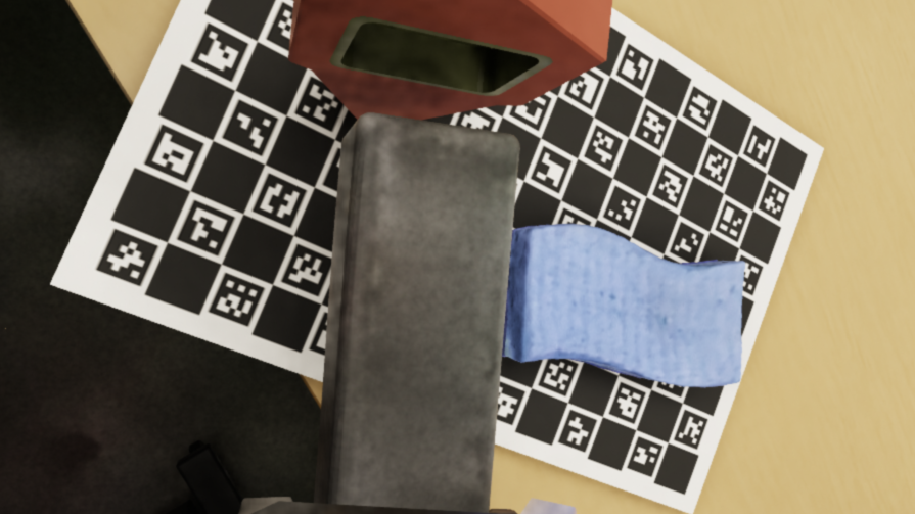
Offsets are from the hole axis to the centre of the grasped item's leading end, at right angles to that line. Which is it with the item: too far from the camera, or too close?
Too far from the camera, 5 mm.
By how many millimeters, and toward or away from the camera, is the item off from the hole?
5 mm away from the camera.
